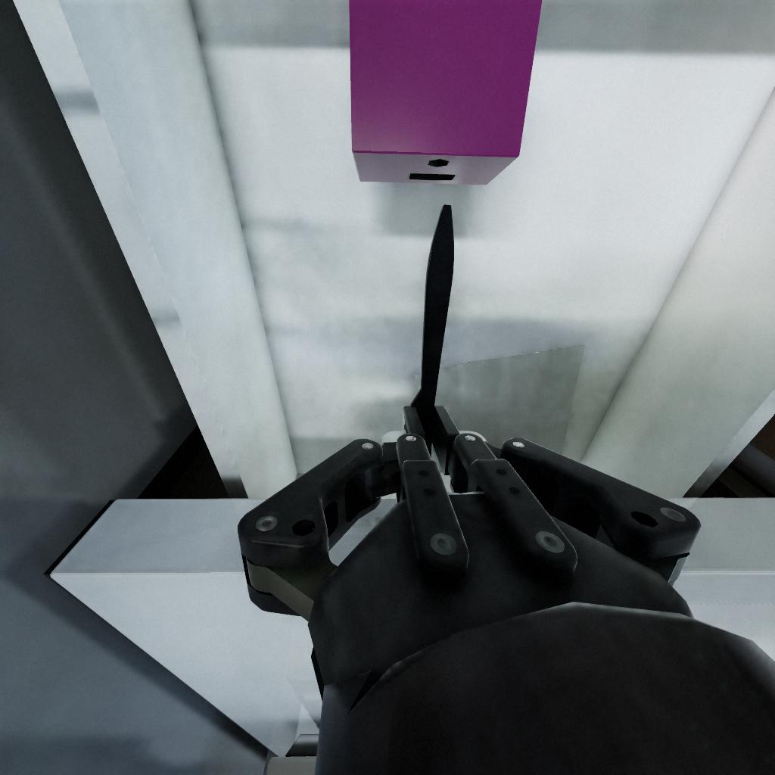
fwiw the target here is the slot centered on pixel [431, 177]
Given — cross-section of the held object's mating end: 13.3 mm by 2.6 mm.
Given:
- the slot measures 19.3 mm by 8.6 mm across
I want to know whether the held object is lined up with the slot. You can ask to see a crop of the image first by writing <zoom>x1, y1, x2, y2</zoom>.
<zoom>370, 150, 530, 310</zoom>
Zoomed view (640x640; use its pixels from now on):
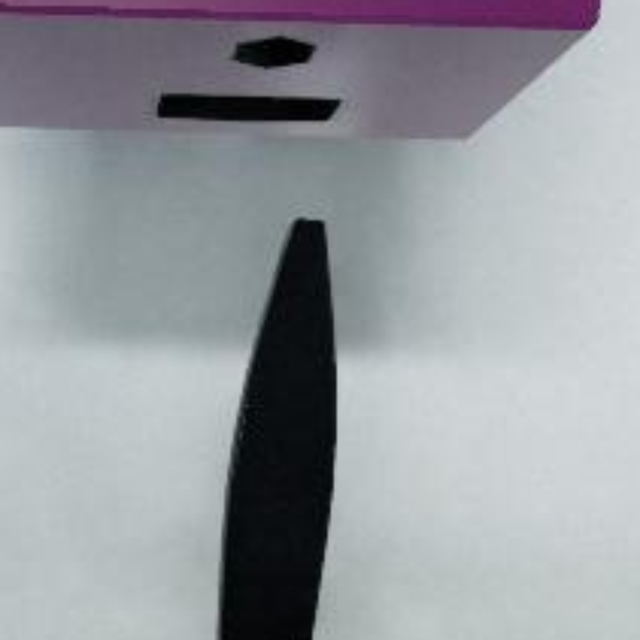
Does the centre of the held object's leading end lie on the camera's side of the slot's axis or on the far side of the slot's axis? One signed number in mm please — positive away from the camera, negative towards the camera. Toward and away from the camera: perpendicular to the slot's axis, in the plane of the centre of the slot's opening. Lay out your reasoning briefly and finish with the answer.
Leading end at (307, 220), slot at (246, 109)
Gap along the axis ≈ 10.2 mm
Pushed straight in, it lands at (315, 114)
Its miss has a component of 6.6 px away from the camera
Scale that way ≈ 2.86 px/mm
Offset = 6.6 / 2.86 = 2.3 mm
=> 2.3
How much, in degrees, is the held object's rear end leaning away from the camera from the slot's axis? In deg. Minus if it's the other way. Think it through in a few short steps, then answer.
If it were straight, the held object would be seen about 79° from end-on
It's seen about 78° from end-on
Its rear end leans 79 - 78 = 1° towards the camera, so its leading end points away from the camera
=> -1
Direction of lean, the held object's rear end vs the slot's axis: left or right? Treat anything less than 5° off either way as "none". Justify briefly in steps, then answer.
Leading end at (307, 220)
30 mm back along its center line: (280, 503)
If it were straight, that would be at (284, 504)
The difference has a component of 4.4 px left
At about 8.34 px/mm, that's 4.4 / 8.34 = 0.5 mm
Its rear end leans asin(0.5 / 30) = 1° that way, so its leading end points right
=> none
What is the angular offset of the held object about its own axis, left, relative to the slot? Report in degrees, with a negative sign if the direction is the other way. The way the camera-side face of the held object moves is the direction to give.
-13
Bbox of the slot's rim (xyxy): [156, 94, 340, 121]
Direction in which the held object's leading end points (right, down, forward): [0.04, -0.94, -0.33]
